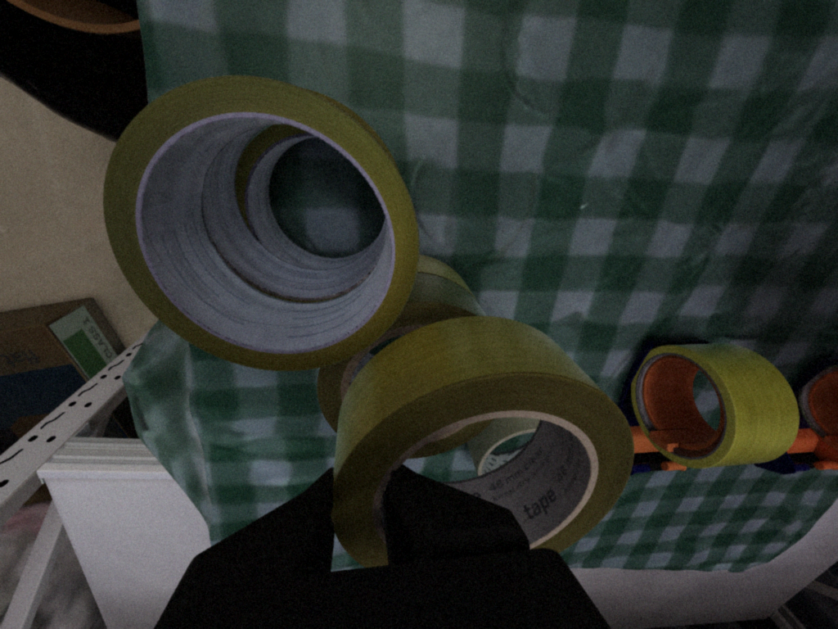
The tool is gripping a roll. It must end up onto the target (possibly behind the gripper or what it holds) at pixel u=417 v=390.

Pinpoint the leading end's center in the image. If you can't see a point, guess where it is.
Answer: (461, 423)

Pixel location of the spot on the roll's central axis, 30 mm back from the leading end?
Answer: (480, 478)

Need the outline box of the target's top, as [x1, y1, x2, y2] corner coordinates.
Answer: [316, 302, 512, 459]

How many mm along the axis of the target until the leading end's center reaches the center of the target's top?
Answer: 33.1 mm

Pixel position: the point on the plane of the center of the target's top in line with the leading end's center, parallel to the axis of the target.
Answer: (447, 379)

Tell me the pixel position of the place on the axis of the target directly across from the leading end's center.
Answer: (425, 436)

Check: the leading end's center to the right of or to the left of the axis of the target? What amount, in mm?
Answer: Right, 18.0 mm

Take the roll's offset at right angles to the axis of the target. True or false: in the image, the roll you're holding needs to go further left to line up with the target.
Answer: True

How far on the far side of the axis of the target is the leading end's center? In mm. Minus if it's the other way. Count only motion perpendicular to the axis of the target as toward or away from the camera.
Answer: -2.3

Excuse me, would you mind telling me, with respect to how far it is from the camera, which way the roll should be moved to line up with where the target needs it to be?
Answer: Farther from the camera

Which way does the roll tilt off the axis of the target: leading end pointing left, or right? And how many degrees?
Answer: Left, 1°

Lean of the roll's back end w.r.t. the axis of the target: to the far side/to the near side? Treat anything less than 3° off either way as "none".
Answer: none

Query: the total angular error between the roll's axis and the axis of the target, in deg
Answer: 1°
